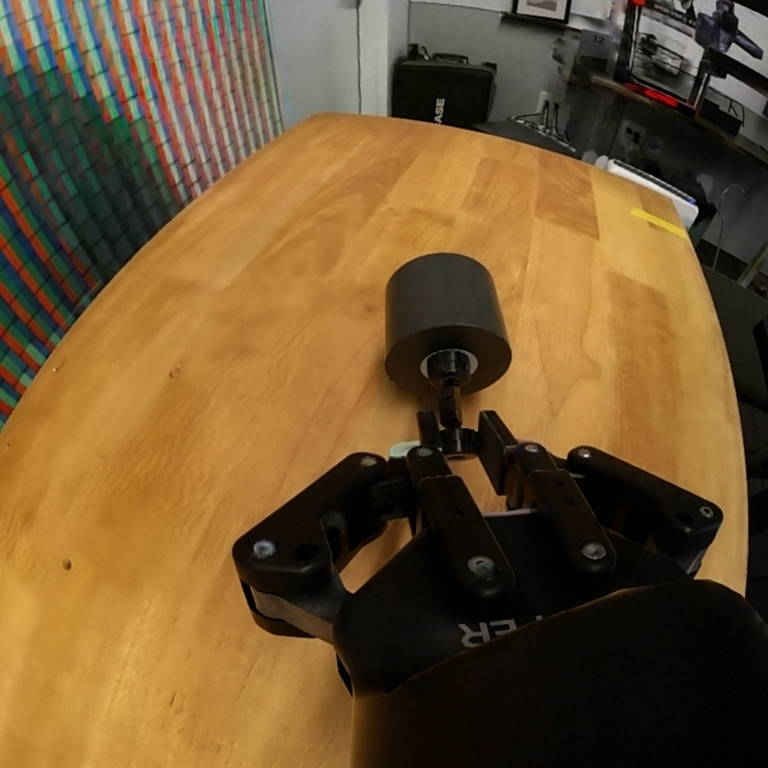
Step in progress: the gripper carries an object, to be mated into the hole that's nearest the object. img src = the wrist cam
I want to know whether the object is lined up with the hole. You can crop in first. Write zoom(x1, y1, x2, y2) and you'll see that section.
zoom(330, 270, 530, 470)
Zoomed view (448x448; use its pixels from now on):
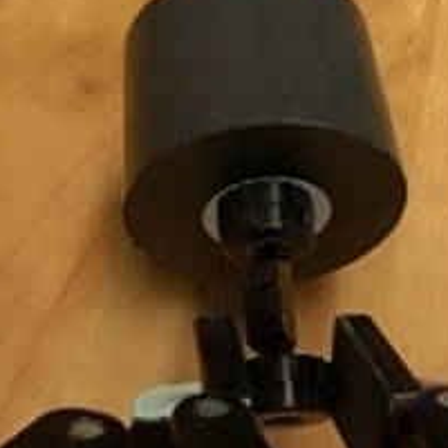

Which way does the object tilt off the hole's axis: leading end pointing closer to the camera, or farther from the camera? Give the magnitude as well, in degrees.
Closer, 8.8 degrees

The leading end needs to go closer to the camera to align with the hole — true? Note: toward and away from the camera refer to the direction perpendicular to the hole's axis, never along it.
No

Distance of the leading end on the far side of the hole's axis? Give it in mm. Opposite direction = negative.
-9
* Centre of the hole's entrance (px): (266,216)
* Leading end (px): (263,200)
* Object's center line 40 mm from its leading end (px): (279,379)
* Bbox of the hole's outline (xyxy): [215, 184, 318, 244]
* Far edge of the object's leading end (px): (266,220)
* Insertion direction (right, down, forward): [0.00, -0.85, 0.53]
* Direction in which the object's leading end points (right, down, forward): [-0.02, -0.92, 0.40]
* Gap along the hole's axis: 2 mm
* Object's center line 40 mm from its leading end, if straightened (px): (280,368)
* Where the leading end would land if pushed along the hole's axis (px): (262,193)
